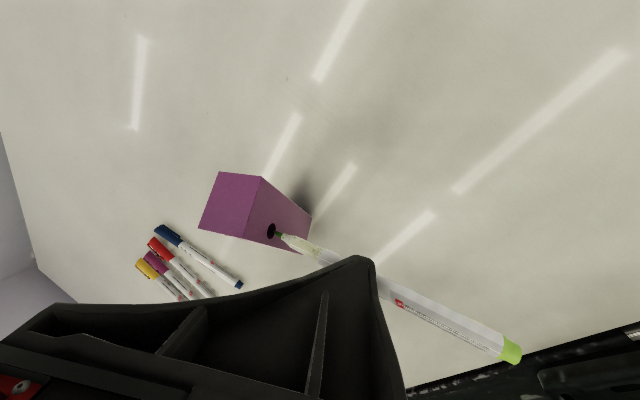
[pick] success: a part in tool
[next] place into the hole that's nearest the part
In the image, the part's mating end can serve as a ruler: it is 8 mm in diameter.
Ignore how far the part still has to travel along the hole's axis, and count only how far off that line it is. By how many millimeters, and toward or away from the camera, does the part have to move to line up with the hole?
2.4 mm toward the camera.
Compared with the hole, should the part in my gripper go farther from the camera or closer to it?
It should go closer to the camera.
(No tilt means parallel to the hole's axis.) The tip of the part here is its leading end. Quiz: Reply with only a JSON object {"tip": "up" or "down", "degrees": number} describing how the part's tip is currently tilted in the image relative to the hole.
{"tip": "up", "degrees": 13}
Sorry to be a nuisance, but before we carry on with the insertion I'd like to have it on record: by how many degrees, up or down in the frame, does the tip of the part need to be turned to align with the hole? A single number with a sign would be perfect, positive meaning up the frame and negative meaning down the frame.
-13°
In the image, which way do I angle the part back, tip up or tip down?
Tip down
